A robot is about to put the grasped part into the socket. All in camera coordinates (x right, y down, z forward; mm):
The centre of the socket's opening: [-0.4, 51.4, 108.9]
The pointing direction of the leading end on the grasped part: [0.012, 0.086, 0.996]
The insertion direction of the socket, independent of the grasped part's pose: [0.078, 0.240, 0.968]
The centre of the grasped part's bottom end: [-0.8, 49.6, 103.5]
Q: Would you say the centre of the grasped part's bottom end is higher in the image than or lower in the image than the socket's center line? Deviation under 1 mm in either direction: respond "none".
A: none

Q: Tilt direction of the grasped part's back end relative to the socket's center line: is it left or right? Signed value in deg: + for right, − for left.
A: 4

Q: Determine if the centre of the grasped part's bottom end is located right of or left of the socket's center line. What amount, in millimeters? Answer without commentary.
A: 0.0 mm

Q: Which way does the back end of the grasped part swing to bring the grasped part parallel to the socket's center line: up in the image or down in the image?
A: Up
